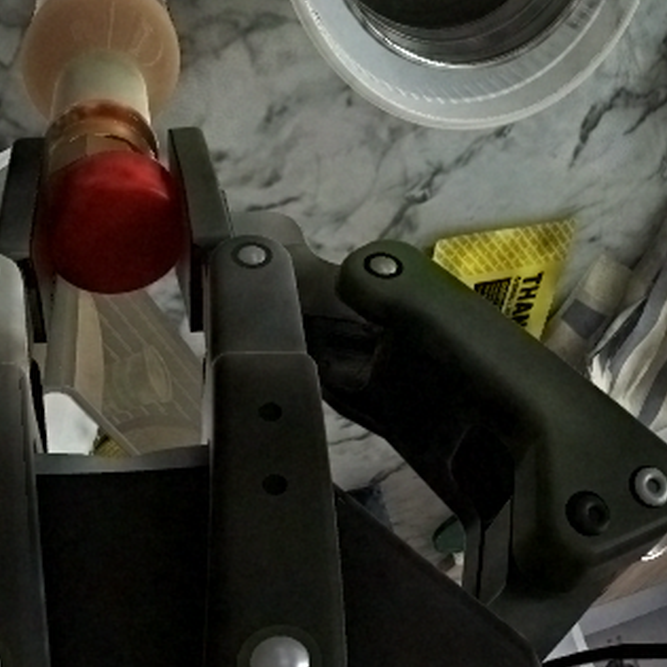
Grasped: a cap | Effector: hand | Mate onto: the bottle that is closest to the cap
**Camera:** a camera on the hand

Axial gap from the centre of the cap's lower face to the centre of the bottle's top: 0.6 mm
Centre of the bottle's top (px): (93, 203)
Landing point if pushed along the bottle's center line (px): (111, 204)
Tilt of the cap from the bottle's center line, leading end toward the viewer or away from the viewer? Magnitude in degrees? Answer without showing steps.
0 degrees
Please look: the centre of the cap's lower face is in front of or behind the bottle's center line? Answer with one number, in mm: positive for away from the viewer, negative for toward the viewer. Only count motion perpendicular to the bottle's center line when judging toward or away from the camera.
0.1
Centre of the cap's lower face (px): (111, 206)
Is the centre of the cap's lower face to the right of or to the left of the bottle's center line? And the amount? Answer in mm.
Right, 3.5 mm
